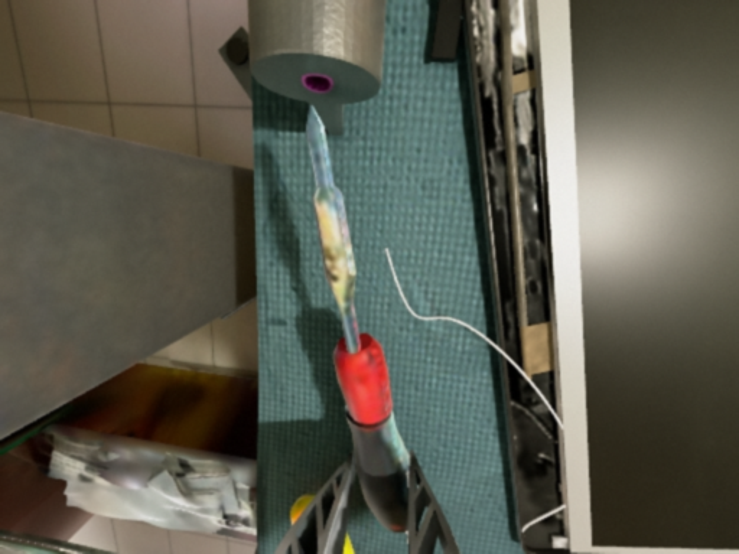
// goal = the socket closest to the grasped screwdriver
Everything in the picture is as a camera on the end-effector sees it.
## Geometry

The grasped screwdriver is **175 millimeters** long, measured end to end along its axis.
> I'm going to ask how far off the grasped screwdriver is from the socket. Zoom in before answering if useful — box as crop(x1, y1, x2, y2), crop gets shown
crop(220, 0, 420, 200)
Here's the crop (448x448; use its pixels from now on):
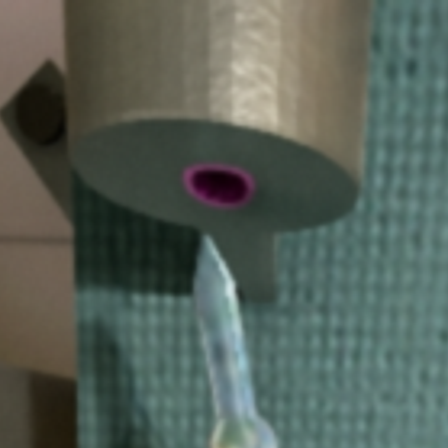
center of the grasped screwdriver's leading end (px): (203, 236)
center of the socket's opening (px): (220, 187)
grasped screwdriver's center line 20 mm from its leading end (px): (246, 417)
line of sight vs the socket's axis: 71.4 degrees
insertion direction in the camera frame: [0.06, -0.97, -0.24]
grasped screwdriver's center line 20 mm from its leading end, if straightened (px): (202, 421)
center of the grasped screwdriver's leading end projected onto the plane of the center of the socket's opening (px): (203, 192)
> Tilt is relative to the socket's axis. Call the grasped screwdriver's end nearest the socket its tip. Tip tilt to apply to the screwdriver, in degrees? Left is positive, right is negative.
-15.6°
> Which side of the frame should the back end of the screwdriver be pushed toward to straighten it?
Left
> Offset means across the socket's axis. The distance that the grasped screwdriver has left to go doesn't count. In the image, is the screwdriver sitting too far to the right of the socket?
No
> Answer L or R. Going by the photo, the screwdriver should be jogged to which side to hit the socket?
R
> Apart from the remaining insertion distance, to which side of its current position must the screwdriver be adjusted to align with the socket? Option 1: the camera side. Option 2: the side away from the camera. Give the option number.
1
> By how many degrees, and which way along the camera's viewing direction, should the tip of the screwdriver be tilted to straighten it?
5.5° away from the camera
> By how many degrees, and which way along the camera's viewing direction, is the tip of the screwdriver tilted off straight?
5.5° toward the camera
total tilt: 16.5 degrees
